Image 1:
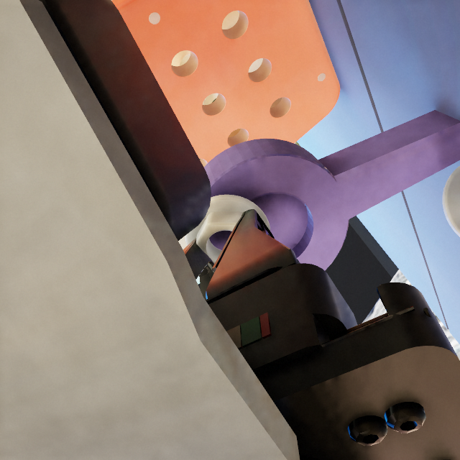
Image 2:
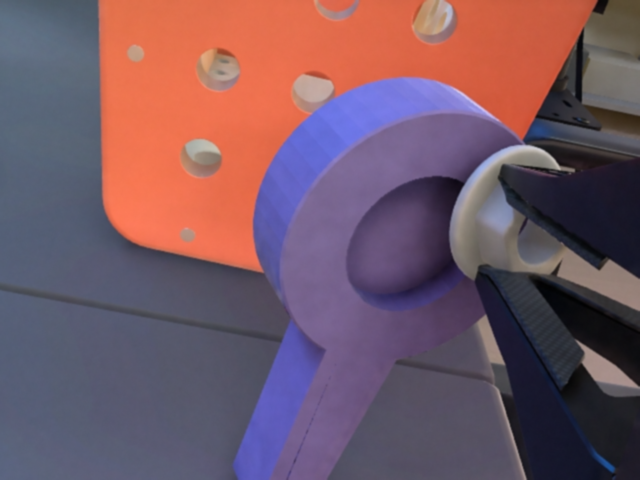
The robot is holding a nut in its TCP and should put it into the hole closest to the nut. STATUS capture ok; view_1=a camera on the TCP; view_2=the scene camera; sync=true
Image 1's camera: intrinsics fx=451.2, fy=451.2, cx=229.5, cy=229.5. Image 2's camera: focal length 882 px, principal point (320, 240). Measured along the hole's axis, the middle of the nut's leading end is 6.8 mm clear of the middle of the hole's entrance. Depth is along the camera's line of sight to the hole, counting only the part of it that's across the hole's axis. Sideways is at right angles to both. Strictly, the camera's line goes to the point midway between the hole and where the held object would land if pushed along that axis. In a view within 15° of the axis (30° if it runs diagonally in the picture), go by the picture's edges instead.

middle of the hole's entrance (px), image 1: (271, 232)
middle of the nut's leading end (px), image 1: (227, 233)
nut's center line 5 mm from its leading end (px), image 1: (227, 239)
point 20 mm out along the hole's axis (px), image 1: (284, 258)
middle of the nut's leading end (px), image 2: (504, 214)
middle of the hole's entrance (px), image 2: (418, 246)
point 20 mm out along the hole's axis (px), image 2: (459, 293)
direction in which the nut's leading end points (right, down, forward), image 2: [-0.52, -0.35, 0.78]
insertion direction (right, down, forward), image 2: [-0.36, -0.50, 0.78]
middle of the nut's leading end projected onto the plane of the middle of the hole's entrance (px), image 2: (489, 200)
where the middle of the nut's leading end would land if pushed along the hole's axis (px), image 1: (225, 225)

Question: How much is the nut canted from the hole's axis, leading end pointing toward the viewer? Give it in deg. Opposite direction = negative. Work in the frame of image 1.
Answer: -6

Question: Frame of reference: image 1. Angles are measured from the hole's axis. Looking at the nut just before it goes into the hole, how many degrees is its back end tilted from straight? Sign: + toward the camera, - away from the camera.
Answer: +6°

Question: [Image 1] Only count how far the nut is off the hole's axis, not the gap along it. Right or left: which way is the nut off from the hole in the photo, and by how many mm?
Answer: Left, 16.0 mm

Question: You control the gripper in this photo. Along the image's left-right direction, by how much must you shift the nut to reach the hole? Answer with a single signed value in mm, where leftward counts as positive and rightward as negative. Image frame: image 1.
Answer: -16.0 mm

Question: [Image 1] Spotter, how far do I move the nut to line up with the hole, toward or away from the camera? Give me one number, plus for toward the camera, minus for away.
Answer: -12.0 mm

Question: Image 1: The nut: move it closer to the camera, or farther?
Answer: Farther

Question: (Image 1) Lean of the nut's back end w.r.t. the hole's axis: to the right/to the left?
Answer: left

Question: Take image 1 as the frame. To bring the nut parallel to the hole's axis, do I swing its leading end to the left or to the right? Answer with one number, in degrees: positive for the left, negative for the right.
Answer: 11
